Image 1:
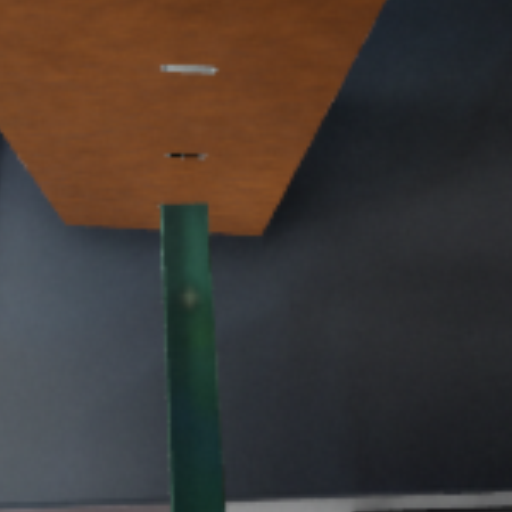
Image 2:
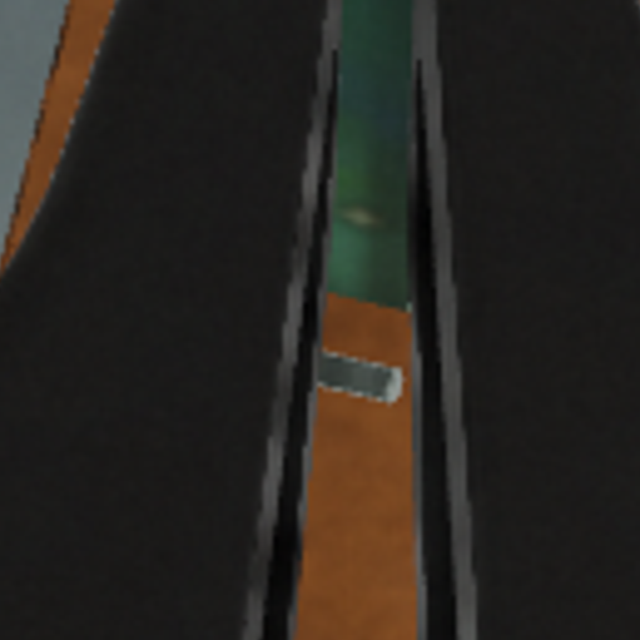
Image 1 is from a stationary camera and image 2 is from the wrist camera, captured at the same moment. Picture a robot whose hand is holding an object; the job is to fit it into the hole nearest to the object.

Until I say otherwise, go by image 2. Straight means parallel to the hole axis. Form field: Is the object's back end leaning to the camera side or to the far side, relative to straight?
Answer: The back end leans 6.6° to the far side.
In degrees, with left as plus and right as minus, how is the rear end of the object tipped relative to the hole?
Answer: +5.9°
